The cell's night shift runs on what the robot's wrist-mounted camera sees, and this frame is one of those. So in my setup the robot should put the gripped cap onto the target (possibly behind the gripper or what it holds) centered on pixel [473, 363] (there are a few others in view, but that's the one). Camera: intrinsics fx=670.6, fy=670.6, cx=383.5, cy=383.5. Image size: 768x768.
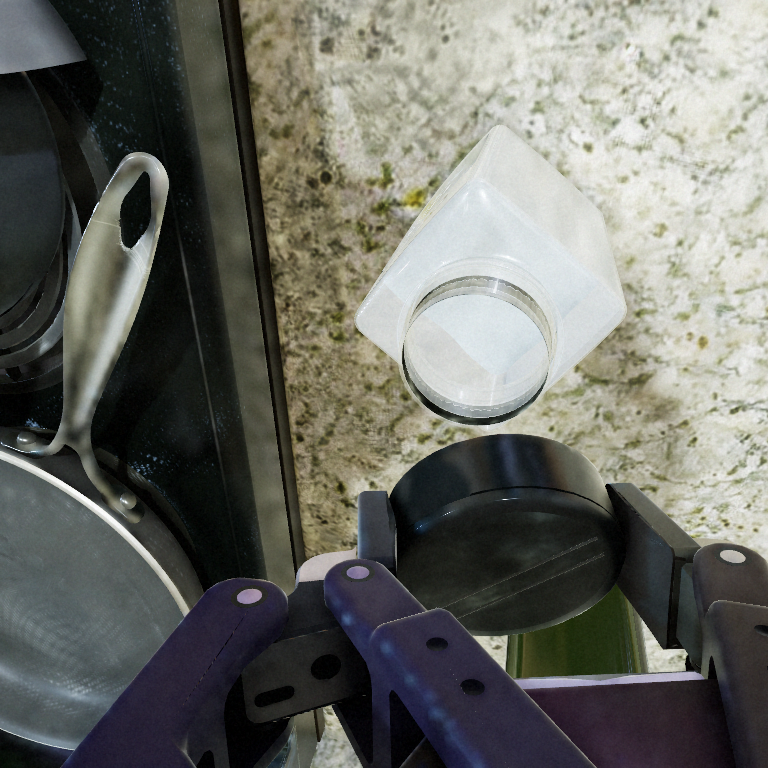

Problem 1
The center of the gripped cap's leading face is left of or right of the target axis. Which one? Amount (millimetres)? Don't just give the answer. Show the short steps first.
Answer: Leading end at (493, 510), target at (473, 363)
Gap along the axis ≈ 53.6 mm
Pushed straight on, it lands at (505, 403)
Its miss has a component of 38.0 px right
Scale that way ≈ 3.2 px/mm
Offset = 38.0 / 3.2 = 11.9 mm
Answer: right, 11.9 mm

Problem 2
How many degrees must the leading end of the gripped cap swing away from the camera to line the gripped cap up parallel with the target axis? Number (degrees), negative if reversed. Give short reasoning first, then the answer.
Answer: Leading end at (493, 510)
10 mm back along its center line: (500, 543)
If it were straight, that would be at (490, 536)
The difference has a component of 5.6 px away from the camera
At about 3.19 px/mm, that's 5.6 / 3.19 = 1.8 mm
Its rear end leans asin(1.8 / 10) = 10° that way, so its leading end points toward the camera
Answer: +10

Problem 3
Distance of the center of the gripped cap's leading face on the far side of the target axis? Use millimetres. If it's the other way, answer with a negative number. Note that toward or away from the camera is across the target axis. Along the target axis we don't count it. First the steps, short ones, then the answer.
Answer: Leading end at (493, 510), target at (473, 363)
Gap along the axis ≈ 53.6 mm
Pushed straight on, it lands at (505, 403)
Its miss has a component of 34.5 px away from the camera
Scale that way ≈ 2.77 px/mm
Offset = 34.5 / 2.77 = 12.5 mm
Answer: +12.5

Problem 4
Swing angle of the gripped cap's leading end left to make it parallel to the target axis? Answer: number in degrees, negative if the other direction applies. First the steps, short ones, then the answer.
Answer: Leading end at (493, 510)
10 mm back along its center line: (500, 543)
If it were straight, that would be at (490, 536)
The difference has a component of 10.9 px right
At about 4.26 px/mm, that's 10.9 / 4.26 = 2.6 mm
Its rear end leans asin(2.6 / 10) = 15° that way, so its leading end points left
Answer: -15

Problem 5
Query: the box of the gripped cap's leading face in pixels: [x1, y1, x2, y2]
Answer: [385, 431, 604, 573]

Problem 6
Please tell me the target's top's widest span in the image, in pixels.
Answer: 158 px

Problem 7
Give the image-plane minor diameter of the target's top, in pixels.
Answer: 139 px

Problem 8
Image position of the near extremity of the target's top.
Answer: (484, 290)

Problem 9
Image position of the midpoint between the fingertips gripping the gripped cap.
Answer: (494, 519)

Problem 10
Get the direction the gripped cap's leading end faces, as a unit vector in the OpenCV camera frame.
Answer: [-0.04, -0.64, 0.76]

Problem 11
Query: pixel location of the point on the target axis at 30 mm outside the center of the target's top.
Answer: (463, 412)

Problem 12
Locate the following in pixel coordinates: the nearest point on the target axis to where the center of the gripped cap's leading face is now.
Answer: (452, 462)
